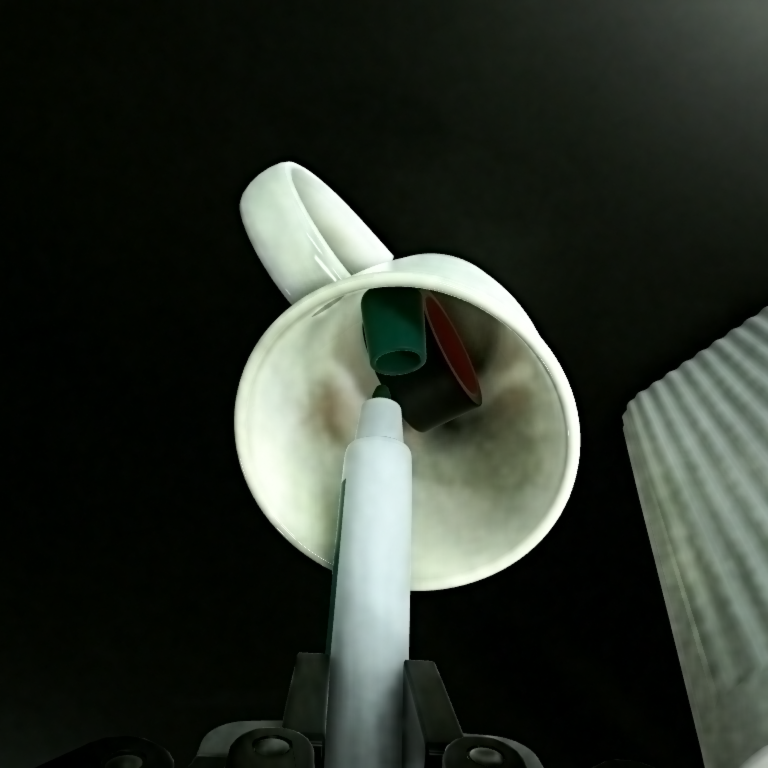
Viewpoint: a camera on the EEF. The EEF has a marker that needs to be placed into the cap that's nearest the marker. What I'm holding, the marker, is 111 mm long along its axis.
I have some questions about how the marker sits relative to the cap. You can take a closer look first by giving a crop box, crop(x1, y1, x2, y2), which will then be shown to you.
crop(230, 270, 510, 550)
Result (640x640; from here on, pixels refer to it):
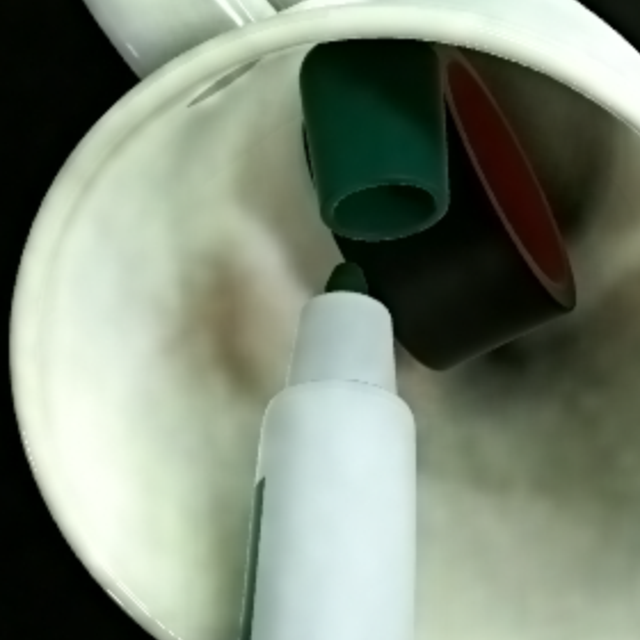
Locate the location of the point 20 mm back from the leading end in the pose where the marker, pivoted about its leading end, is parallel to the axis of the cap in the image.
[357, 421]
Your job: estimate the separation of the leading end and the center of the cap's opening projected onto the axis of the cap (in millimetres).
9.8
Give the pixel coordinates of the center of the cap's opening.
[384, 211]
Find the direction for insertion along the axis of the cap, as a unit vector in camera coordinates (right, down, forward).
[-0.06, -0.88, 0.47]
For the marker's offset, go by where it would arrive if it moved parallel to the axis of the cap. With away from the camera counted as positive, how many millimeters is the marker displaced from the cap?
-3.9 mm
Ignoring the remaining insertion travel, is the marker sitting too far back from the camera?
No.
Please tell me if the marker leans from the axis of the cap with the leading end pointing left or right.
Right
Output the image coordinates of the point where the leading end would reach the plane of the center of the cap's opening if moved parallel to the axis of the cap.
[343, 199]
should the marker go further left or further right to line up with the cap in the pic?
further right
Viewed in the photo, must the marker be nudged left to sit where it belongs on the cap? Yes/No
No
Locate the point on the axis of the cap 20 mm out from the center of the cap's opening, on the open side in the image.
[396, 354]
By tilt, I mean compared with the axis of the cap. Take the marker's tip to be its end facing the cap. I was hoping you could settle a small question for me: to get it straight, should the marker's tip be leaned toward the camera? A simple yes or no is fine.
Yes
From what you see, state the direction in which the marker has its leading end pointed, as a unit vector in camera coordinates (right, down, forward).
[0.04, -0.80, 0.59]
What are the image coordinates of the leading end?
[347, 268]
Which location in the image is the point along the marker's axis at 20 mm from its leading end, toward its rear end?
[339, 410]
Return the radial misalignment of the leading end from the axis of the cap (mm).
6.4
